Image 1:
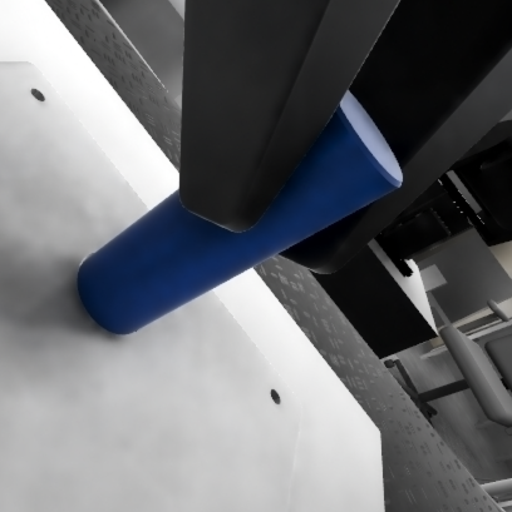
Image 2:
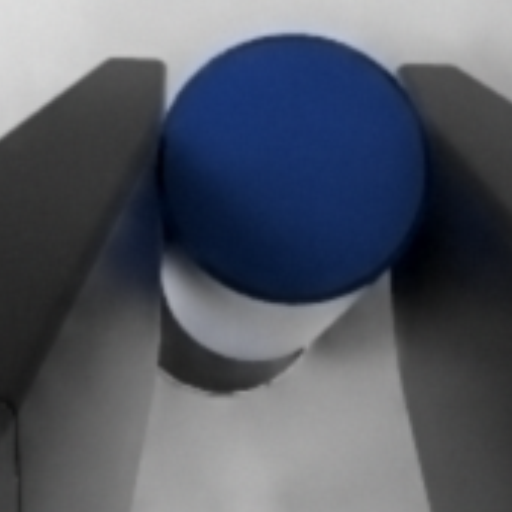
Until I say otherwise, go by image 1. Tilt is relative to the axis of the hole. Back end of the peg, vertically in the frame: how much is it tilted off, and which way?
1.7°, down
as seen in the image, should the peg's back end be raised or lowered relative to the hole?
it should be raised.
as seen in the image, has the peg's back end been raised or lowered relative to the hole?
it's been lowered.
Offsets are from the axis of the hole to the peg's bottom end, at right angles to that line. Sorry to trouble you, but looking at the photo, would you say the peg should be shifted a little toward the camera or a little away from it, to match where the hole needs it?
away
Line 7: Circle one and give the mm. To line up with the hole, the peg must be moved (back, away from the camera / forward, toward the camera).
Back, away from the camera, 3.6 mm
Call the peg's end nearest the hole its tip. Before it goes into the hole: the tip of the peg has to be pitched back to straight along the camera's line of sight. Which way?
Toward the lens
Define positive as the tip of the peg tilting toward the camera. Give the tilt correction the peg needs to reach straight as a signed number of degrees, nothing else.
4.5
